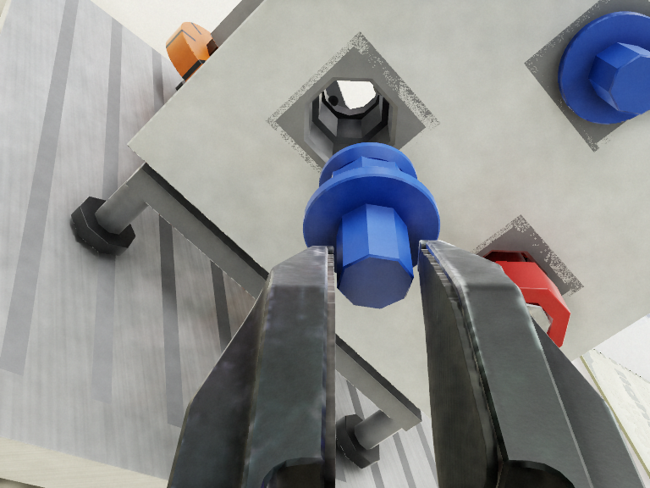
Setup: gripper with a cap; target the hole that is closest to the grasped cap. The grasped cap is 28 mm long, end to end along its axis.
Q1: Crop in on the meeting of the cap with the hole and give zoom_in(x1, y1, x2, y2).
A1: zoom_in(210, 0, 580, 370)
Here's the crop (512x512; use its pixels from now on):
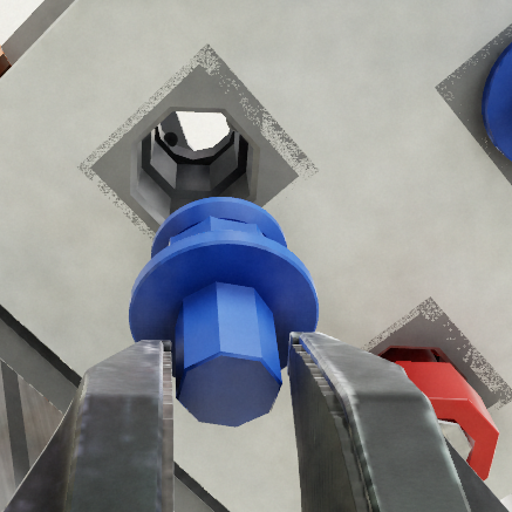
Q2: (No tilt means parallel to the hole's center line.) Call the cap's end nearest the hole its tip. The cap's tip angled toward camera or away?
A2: toward
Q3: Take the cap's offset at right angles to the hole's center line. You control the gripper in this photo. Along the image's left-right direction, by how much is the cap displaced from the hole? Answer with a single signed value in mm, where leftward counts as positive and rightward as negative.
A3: -3.2 mm
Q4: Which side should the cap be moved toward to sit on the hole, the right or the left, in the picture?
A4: left
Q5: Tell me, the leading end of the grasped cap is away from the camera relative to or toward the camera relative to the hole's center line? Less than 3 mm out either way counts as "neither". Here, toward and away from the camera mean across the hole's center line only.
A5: neither
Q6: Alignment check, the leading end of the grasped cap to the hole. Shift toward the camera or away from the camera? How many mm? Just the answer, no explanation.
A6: toward, 1.7 mm
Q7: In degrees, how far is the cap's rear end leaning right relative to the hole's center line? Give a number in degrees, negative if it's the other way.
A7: +1
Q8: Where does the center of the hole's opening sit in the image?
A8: (195, 171)
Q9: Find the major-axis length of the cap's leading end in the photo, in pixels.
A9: 127 px
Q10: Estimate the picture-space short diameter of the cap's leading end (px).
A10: 104 px
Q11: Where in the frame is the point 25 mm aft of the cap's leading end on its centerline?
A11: (227, 374)
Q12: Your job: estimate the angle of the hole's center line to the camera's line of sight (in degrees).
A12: 17°
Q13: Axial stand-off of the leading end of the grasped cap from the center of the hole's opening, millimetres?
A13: 28.9 mm
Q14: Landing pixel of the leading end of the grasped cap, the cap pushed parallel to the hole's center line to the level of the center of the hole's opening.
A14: (214, 180)
